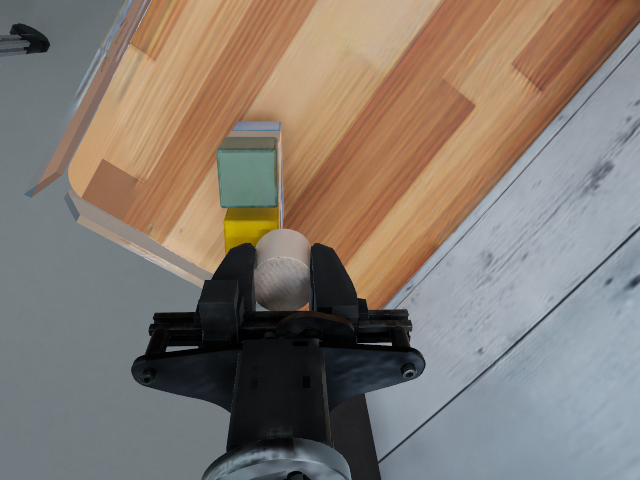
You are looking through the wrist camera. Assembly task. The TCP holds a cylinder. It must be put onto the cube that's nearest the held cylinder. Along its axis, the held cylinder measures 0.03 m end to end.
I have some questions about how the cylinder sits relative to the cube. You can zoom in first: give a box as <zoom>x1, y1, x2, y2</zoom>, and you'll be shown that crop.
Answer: <zoom>150, 200, 350, 400</zoom>
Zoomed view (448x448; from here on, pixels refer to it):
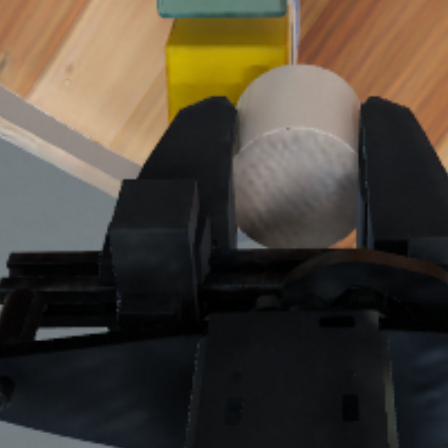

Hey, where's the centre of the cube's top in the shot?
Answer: x=227, y=102

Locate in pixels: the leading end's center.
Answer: x=299, y=122

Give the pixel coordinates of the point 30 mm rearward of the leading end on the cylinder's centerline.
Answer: x=297, y=192

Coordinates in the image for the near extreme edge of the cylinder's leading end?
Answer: x=307, y=63

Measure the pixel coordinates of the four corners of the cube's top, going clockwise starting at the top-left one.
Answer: x=162, y=45, x=288, y=47, x=288, y=156, x=169, y=155

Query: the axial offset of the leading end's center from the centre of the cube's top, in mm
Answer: 13 mm

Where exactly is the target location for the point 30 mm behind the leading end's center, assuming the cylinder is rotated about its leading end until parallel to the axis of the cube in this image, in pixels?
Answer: x=297, y=192

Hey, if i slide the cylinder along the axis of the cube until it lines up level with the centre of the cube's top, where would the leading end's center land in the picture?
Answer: x=300, y=97

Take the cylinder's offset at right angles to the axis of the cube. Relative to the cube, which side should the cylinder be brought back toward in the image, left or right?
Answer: Left

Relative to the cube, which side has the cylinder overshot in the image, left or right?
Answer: Right

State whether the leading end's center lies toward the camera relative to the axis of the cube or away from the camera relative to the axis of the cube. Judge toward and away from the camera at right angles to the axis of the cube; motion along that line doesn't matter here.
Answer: toward
